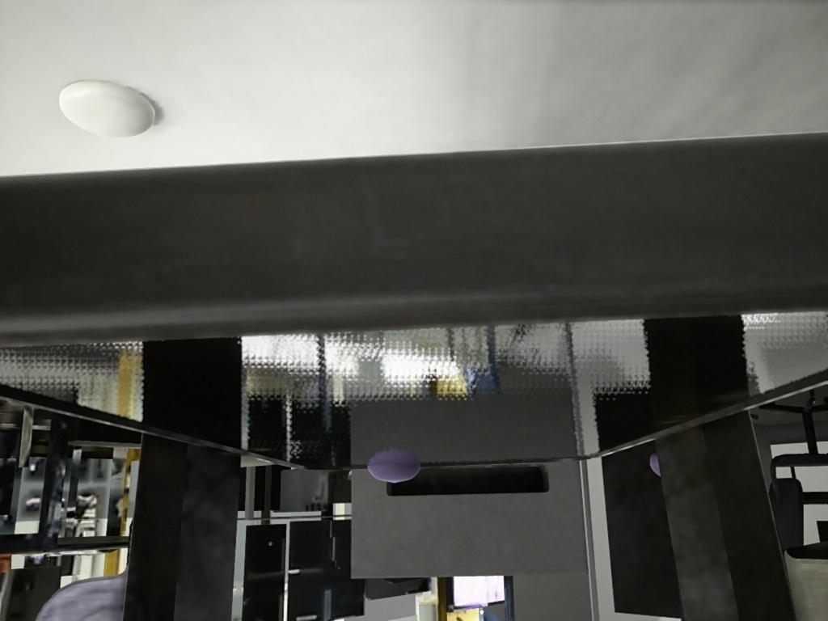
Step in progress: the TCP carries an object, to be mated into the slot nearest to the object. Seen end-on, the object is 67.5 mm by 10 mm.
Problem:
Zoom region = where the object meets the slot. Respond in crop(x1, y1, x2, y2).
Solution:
crop(260, 180, 630, 550)
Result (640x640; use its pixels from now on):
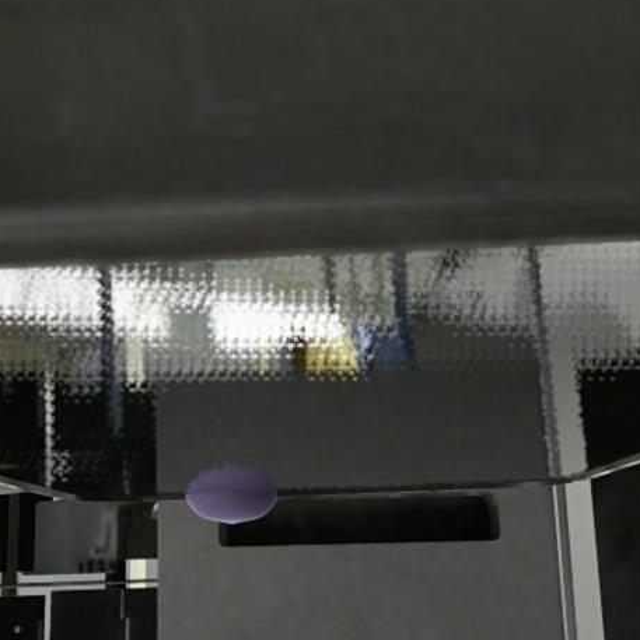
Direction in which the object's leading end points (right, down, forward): [0.05, 0.27, 0.96]

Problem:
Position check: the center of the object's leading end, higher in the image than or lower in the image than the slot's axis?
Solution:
Higher

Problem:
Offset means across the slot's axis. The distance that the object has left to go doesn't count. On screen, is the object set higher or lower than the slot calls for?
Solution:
higher

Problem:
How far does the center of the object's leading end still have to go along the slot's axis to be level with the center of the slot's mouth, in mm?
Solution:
Can't tell exactly when looking along the axis: probably 123 to 155 mm. A side view would settle it.
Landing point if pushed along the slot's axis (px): (333, 505)

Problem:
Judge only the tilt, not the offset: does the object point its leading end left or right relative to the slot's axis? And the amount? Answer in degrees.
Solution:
Left, 0.9°
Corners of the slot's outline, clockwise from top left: (218, 497), (497, 490), (500, 540), (218, 547)

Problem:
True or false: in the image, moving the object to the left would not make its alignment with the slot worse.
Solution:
False
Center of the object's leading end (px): (320, 459)
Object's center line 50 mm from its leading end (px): (316, 417)
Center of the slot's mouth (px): (357, 518)
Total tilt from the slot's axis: 0.9°
